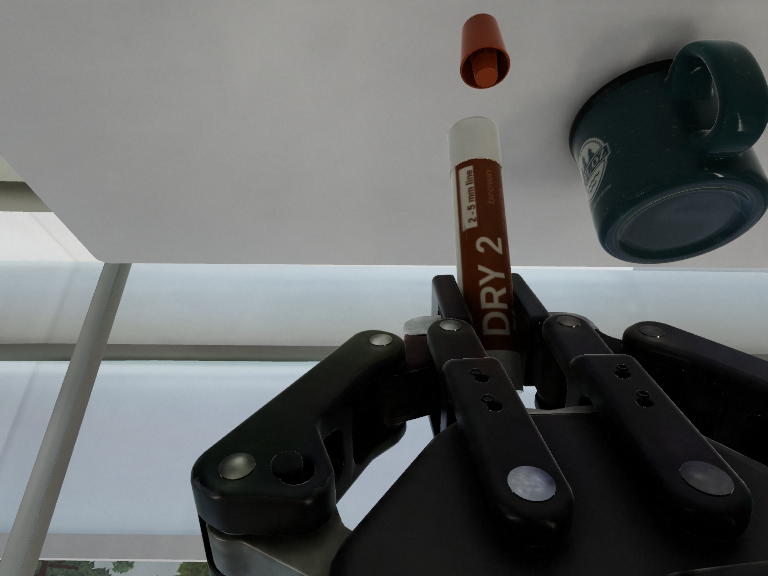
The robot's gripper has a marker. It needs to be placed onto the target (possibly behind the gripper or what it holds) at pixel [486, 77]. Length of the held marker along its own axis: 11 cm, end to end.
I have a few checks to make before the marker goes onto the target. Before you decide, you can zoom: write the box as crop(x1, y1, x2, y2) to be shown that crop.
crop(360, 0, 570, 210)
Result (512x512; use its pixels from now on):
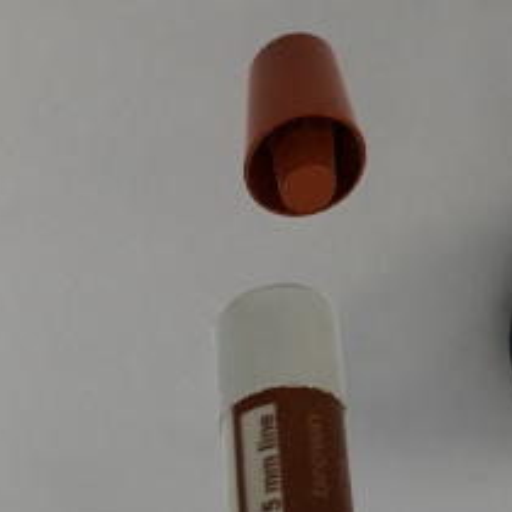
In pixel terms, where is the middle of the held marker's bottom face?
[274, 321]
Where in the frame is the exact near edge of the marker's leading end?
[267, 281]
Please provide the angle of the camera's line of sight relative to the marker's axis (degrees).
54°
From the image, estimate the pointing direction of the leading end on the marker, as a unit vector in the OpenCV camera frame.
[-0.01, -0.94, 0.34]
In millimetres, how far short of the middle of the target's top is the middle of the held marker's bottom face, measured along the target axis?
26 mm
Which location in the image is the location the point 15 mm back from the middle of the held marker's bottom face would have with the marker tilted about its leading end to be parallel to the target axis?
[282, 398]
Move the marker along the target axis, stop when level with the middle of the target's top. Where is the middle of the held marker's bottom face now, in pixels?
[260, 201]
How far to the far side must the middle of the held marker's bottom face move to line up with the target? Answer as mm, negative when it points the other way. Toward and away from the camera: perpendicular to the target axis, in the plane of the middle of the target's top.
0
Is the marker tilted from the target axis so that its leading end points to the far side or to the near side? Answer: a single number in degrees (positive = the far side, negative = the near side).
-10
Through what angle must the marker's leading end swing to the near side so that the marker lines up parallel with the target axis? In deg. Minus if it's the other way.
-10
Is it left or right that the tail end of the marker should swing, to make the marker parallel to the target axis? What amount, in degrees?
right, 1°
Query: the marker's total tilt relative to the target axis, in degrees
10°
